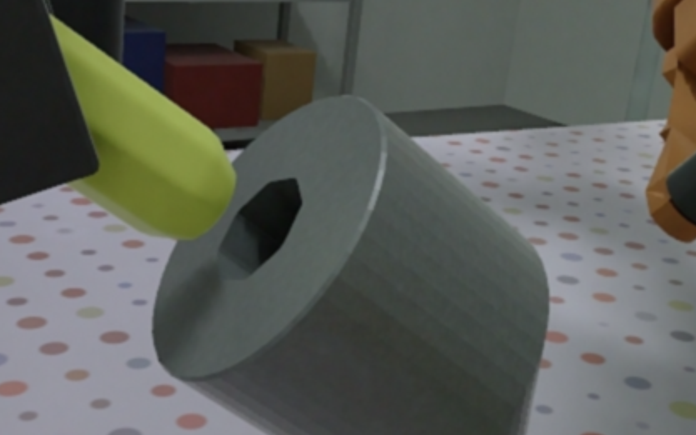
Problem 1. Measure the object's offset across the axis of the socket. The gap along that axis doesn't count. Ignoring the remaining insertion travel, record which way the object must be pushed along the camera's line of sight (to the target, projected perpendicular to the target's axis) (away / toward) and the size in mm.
Toward, 1.1 mm

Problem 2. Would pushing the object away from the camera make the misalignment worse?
Yes

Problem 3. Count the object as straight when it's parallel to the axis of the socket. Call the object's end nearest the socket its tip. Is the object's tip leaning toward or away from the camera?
It's leaning toward the camera.

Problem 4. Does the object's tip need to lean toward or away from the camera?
It needs to lean away from the camera.

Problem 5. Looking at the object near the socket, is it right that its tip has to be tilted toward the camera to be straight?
No

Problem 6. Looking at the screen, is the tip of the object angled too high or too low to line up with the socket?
Too high

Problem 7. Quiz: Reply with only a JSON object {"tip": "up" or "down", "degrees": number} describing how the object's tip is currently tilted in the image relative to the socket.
{"tip": "up", "degrees": 2}

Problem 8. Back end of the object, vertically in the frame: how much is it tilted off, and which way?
2°, down

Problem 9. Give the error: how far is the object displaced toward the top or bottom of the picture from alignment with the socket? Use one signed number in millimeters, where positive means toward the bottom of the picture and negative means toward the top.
+1.4 mm
